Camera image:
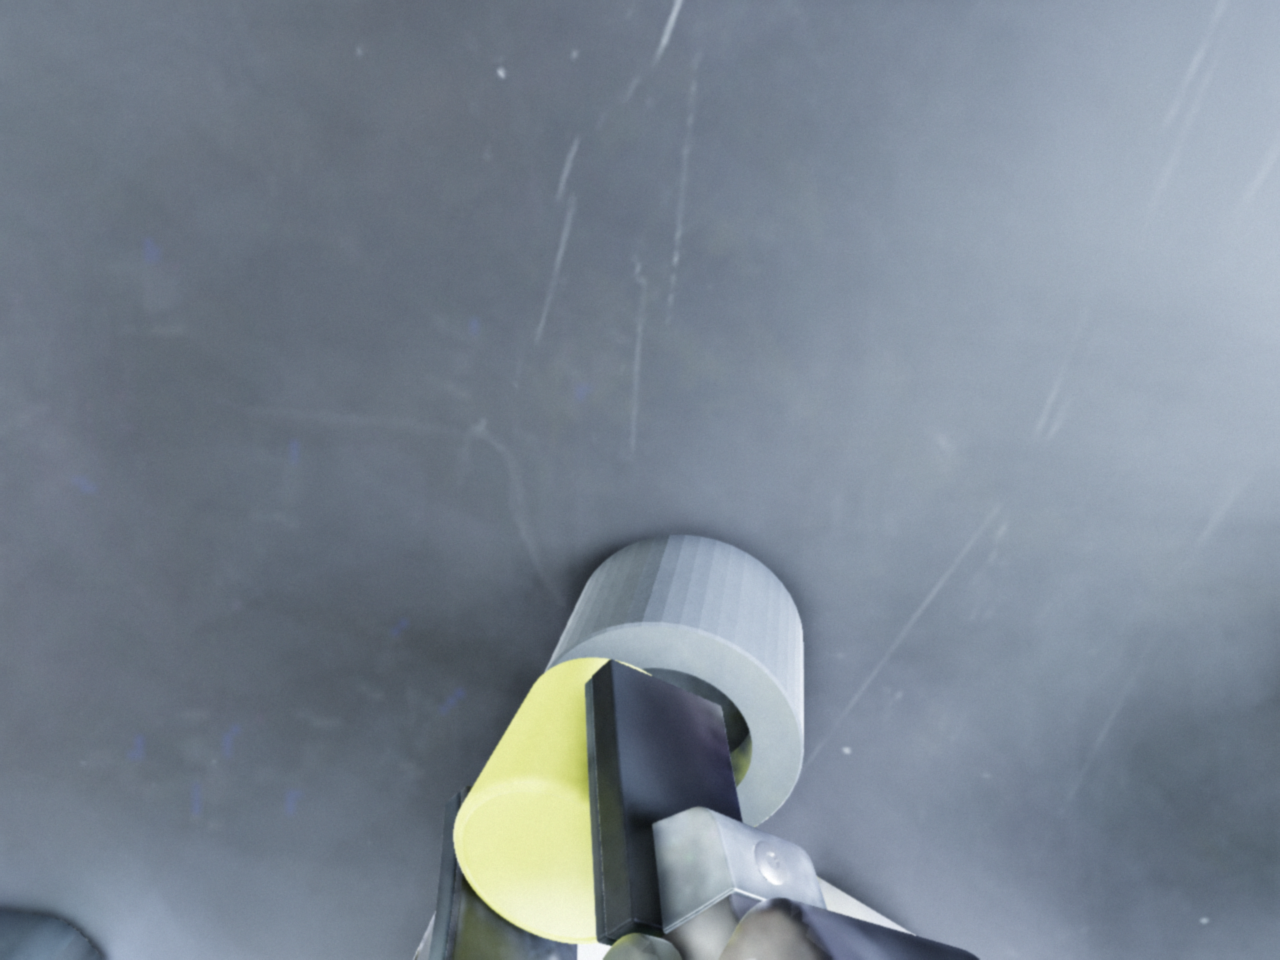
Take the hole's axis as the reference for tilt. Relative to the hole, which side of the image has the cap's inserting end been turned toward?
Right
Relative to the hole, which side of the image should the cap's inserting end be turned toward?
Left
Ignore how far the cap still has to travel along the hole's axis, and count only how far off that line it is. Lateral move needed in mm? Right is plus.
10 mm
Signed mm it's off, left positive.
10 mm
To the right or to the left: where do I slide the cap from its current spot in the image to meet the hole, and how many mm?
To the right, 10 mm
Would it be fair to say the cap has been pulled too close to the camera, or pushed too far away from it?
pulled
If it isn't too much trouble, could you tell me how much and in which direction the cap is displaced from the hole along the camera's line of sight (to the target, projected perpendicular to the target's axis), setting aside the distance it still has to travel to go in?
5 mm toward the camera
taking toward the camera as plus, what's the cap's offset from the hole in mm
+5 mm
